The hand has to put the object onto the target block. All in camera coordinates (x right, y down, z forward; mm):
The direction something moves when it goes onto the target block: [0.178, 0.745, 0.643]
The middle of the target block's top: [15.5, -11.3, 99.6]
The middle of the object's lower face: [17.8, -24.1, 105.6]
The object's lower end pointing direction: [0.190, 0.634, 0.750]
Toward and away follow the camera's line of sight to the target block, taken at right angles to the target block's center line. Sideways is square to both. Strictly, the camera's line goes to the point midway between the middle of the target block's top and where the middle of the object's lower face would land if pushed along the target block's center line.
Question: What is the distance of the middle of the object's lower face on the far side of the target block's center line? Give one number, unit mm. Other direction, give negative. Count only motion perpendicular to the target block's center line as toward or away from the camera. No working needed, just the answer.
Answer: 13
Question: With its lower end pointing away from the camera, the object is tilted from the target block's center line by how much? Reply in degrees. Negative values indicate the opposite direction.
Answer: 9
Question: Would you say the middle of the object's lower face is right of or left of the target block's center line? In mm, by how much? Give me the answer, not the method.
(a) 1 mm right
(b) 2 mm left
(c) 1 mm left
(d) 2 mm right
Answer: d
